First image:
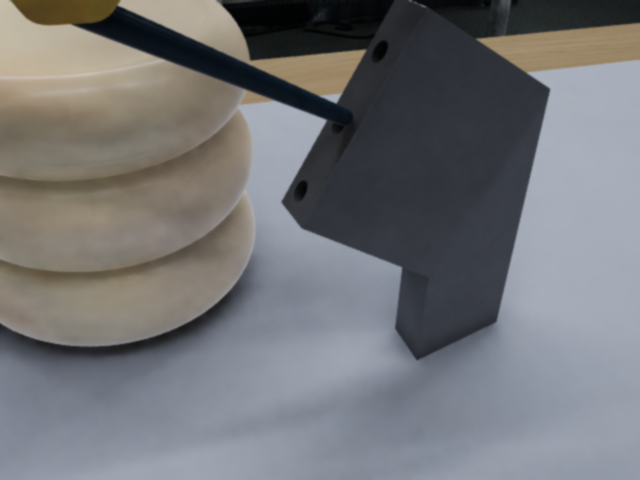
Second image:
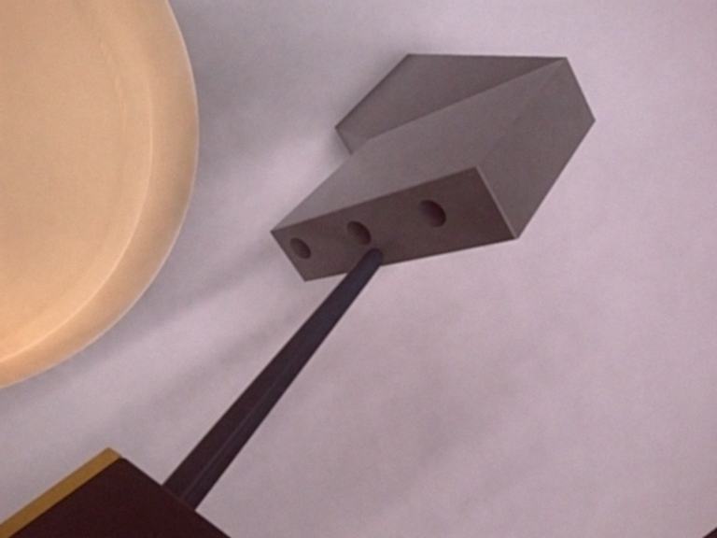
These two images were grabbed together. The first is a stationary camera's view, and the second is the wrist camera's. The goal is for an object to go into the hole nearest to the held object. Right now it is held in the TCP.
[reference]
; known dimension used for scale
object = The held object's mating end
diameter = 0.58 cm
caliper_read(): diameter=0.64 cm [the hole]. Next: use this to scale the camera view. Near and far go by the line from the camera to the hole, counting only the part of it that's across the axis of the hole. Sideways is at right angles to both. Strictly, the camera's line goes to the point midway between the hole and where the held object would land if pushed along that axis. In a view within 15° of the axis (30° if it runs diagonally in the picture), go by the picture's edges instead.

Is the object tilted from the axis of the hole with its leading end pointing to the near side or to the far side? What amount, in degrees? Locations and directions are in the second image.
5° to the near side

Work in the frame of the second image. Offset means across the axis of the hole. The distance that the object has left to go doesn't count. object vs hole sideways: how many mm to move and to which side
6.2 mm, left

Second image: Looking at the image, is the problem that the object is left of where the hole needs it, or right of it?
It's right of it.
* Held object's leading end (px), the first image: [350, 119]
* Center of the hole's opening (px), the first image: [338, 123]
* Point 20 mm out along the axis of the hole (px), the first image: [277, 92]
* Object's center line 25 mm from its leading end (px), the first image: [270, 87]
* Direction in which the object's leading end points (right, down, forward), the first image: [0.80, 0.22, 0.56]
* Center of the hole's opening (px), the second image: [358, 233]
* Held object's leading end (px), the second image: [379, 252]
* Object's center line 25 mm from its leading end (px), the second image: [314, 331]
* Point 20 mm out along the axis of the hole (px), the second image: [307, 288]
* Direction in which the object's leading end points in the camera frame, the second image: [0.54, -0.65, 0.54]
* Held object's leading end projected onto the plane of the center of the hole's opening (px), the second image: [380, 250]
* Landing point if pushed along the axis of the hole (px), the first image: [352, 120]

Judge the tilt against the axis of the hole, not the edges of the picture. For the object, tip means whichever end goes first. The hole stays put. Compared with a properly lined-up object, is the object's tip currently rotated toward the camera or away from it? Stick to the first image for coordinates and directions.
The tip is rotated 3° away from the camera.

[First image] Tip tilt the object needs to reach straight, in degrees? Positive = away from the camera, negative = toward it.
-3°

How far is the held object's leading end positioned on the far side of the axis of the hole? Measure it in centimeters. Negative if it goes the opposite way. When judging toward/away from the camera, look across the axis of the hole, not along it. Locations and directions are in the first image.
-0.58

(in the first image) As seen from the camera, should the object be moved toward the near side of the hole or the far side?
far
